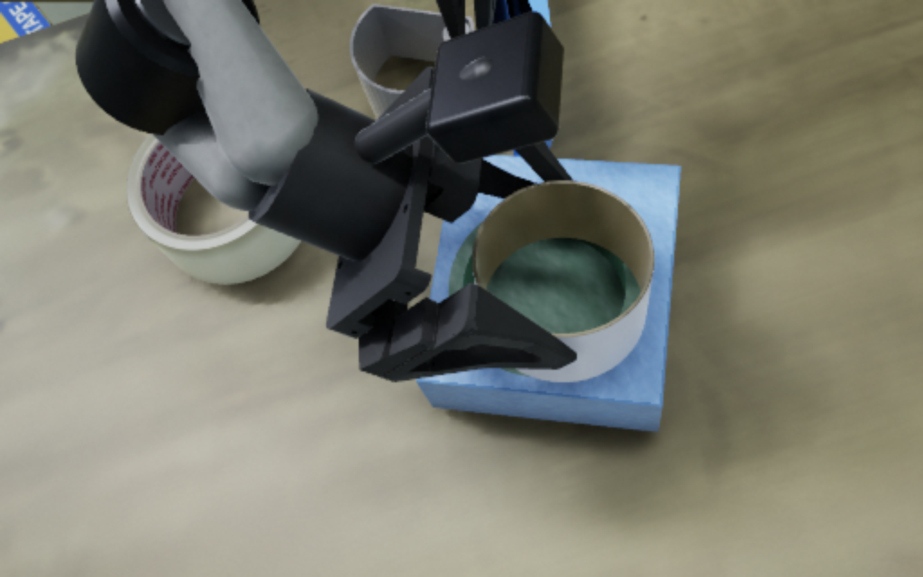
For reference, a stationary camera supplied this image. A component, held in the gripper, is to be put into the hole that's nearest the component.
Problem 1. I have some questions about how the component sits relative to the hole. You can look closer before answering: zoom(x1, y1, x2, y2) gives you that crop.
zoom(330, 150, 730, 550)
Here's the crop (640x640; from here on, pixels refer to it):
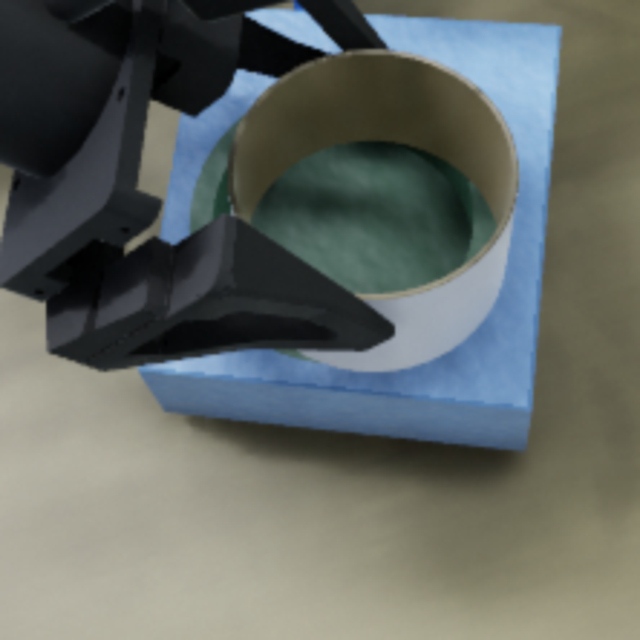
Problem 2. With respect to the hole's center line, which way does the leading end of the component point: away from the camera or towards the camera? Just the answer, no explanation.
Towards
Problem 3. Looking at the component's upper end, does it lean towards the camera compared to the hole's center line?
No
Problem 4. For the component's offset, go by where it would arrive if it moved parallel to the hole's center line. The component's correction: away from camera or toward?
Away from the camera.
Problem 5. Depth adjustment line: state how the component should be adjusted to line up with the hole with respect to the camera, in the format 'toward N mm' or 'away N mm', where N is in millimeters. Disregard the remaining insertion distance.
away 14.9 mm
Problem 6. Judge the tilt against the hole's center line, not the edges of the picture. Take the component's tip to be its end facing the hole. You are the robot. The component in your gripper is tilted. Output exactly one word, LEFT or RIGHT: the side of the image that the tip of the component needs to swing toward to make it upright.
RIGHT
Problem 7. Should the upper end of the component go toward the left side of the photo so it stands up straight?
Yes
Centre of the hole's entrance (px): (341, 215)
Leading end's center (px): (371, 249)
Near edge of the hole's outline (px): (361, 338)
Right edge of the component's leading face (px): (503, 231)
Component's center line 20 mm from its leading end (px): (371, 217)
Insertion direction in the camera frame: [0.15, 0.37, 0.92]
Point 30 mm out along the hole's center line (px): (334, 177)
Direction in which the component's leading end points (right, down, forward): [0.09, 0.48, 0.87]
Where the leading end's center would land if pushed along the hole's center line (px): (372, 256)
